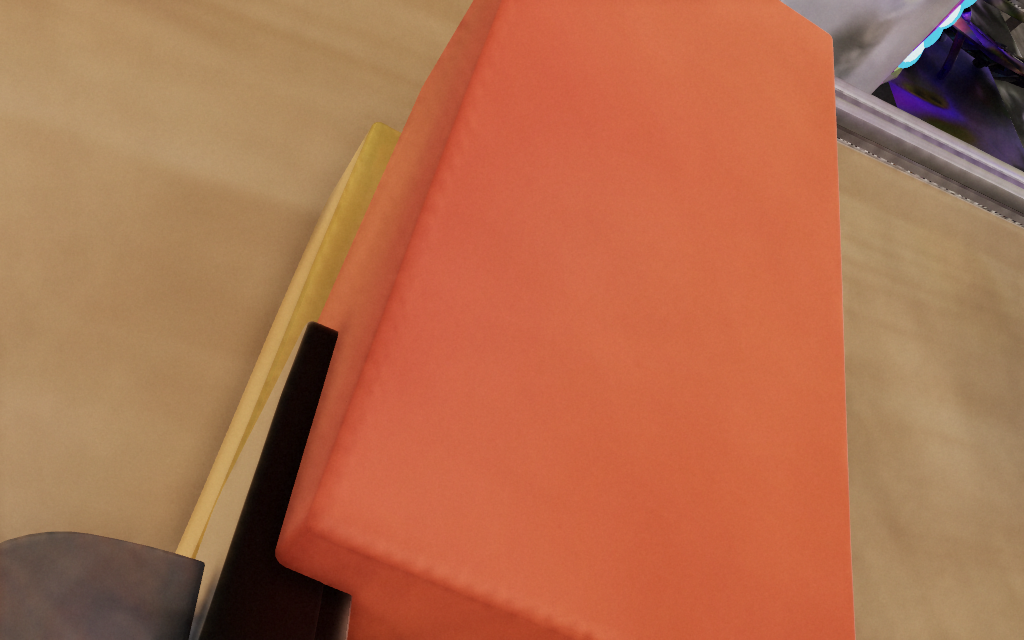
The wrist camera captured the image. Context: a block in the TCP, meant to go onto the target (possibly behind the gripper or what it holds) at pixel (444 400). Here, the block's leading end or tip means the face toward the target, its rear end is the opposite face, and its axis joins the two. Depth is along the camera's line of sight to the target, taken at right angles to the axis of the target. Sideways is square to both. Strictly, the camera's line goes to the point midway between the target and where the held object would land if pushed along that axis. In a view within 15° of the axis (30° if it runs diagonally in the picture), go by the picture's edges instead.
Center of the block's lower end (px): (474, 379)
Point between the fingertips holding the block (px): (469, 491)
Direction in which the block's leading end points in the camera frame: [-0.47, 0.49, 0.74]
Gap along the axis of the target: 0.33 cm
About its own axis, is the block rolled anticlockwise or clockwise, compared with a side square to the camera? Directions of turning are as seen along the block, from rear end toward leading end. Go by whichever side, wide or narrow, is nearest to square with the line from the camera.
Anticlockwise
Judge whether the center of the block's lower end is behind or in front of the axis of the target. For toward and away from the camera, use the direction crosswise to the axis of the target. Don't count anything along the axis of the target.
Behind
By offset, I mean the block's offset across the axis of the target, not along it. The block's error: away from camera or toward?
Away from the camera.
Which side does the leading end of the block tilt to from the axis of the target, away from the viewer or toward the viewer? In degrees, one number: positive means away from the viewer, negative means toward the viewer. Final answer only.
0
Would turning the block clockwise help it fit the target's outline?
No.
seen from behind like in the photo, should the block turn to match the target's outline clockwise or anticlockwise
anticlockwise
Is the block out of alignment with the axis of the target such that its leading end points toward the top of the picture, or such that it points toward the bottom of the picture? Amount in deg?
1 degree down
